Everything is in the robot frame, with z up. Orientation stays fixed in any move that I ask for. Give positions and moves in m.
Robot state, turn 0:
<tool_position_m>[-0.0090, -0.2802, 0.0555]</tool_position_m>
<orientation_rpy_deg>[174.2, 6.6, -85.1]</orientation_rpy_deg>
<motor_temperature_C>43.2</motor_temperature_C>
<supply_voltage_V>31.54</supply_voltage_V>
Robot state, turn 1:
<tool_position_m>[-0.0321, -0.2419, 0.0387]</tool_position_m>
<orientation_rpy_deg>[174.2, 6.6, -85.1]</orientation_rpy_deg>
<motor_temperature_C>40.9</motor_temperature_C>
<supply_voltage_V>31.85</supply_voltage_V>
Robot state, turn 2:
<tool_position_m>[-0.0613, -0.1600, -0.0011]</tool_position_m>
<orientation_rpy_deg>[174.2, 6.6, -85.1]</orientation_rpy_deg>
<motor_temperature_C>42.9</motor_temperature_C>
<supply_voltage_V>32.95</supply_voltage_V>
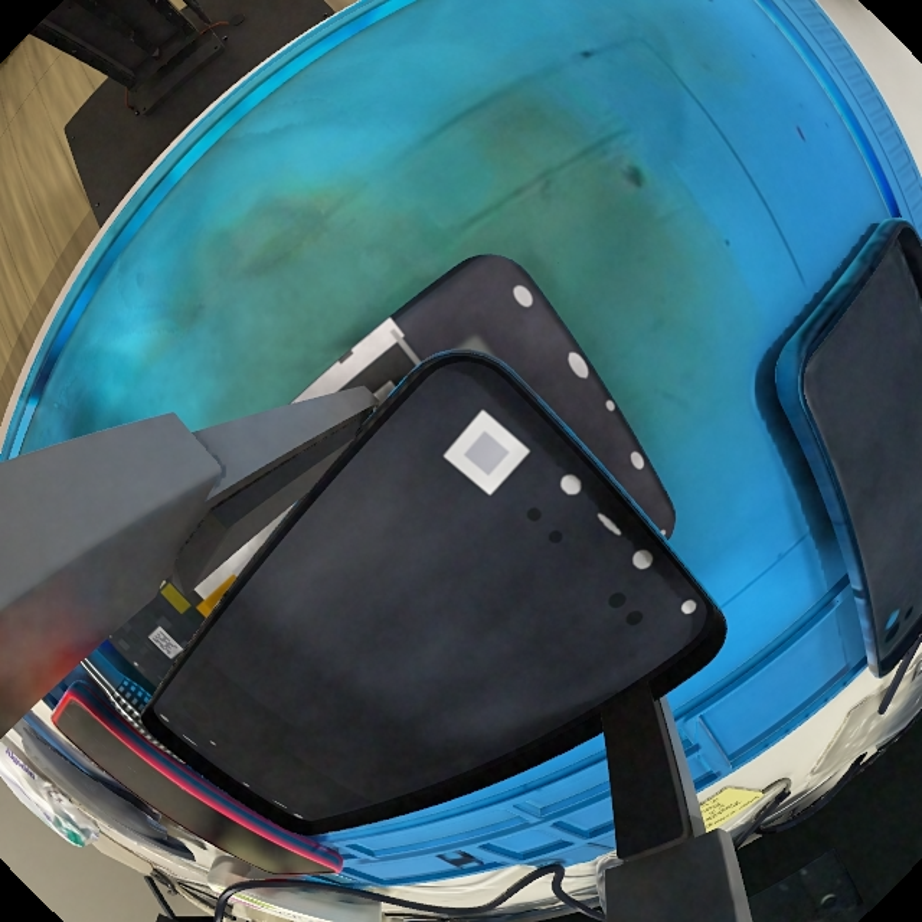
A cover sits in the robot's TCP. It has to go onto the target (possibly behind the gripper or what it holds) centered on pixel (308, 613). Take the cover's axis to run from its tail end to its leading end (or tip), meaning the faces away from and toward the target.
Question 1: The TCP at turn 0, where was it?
[-0.0090, -0.2802, 0.0555]

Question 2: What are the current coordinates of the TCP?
[-0.0613, -0.1600, -0.0011]

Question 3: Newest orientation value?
[174.2, 6.6, -85.1]
